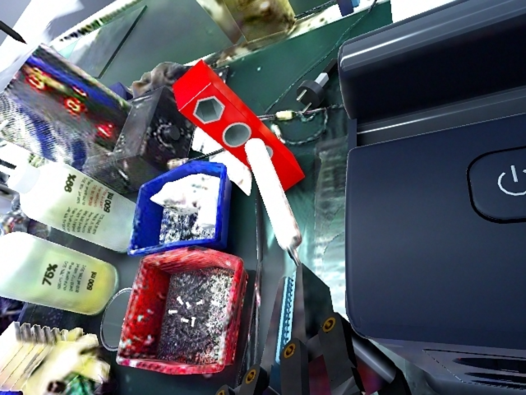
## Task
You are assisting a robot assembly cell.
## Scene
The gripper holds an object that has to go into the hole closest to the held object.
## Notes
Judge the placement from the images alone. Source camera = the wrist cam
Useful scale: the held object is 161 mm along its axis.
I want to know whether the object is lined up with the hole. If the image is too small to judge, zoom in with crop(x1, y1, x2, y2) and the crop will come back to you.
crop(170, 100, 290, 220)
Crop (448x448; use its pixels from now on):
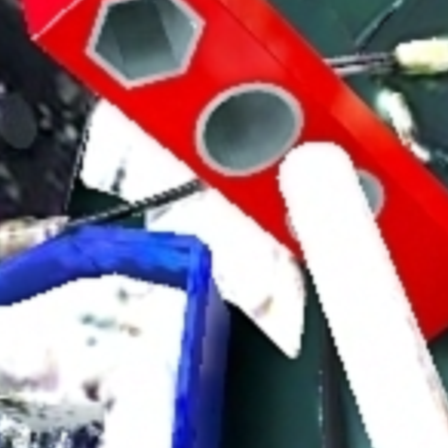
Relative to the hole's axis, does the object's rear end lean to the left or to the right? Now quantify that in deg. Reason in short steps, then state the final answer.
Leading end at (310, 164)
50 mm back along its center line: (371, 318)
If it were straight, that would be at (379, 318)
The difference has a component of 7.2 px to the left
At about 4.9 px/mm, that's 7.2 / 4.9 = 1.5 mm
Its rear end leans asin(1.5 / 50) = 2° that way, so its leading end points to the right
=> 2 degrees left
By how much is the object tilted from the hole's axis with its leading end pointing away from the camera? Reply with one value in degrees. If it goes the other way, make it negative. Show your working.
Leading end at (310, 164)
50 mm back along its center line: (371, 318)
If it were straight, that would be at (379, 318)
The difference has a component of 2.9 px nearer to the camera
At about 3.17 px/mm, that's 2.9 / 3.17 = 0.9 mm
Its rear end leans asin(0.9 / 50) = 1° that way, so its leading end points further from the camera
=> 1
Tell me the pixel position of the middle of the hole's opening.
(248, 131)
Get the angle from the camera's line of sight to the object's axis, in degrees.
41
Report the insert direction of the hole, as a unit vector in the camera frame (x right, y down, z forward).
[-0.30, -0.72, 0.62]
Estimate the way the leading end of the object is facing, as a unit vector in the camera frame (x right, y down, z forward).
[-0.27, -0.72, 0.64]
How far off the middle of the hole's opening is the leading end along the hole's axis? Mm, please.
18.2 mm
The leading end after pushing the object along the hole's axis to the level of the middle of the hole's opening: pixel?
(289, 116)
